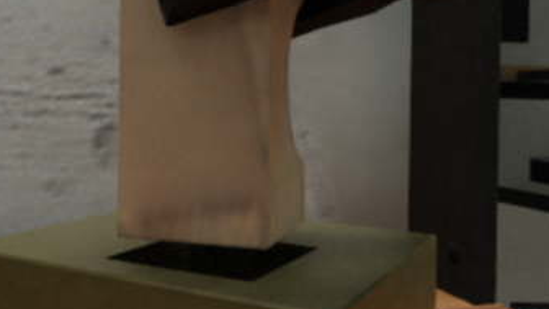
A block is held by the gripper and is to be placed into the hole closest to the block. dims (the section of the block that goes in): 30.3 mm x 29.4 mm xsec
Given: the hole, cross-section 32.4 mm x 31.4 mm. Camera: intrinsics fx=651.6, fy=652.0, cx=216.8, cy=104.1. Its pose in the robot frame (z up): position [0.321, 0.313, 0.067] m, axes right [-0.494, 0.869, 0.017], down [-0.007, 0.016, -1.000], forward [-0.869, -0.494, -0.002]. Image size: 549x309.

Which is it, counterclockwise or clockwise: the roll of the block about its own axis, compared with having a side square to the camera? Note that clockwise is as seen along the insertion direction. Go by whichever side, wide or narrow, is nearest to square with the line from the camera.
Clockwise

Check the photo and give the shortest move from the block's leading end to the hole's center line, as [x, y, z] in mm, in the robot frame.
[0.2, 0.0, 0.0]

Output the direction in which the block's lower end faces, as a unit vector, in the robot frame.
[0.00, 0.01, -1.00]

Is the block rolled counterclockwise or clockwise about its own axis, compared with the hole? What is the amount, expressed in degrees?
Counterclockwise, 9.1 degrees

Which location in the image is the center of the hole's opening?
[216, 252]

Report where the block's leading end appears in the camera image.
[217, 229]

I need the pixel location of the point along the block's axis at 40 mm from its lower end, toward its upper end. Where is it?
[219, 30]

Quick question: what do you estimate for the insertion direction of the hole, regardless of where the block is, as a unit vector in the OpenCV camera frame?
[-0.02, 1.00, 0.00]

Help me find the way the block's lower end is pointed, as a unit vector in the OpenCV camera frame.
[-0.01, 1.00, 0.00]

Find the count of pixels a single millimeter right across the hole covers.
5.0

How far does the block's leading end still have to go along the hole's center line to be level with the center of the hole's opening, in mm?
4.6 mm

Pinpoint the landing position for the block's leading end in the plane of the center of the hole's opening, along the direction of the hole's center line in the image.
[216, 252]

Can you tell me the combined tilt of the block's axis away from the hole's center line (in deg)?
0.4 degrees
